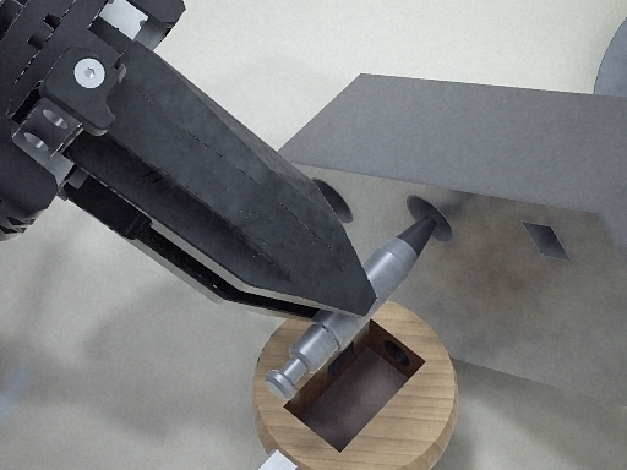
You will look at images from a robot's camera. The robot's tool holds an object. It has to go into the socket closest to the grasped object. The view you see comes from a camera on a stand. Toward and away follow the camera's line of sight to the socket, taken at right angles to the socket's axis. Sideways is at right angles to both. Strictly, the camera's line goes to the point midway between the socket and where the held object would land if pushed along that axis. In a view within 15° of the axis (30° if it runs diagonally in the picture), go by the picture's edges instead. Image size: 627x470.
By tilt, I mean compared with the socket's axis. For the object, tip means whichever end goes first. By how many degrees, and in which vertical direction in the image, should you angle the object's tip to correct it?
2° down
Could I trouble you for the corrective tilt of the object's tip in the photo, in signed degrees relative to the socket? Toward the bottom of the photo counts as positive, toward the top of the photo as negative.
+2°
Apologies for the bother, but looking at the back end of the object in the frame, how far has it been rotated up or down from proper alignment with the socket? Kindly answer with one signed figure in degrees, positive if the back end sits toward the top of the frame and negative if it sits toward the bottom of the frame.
-2°
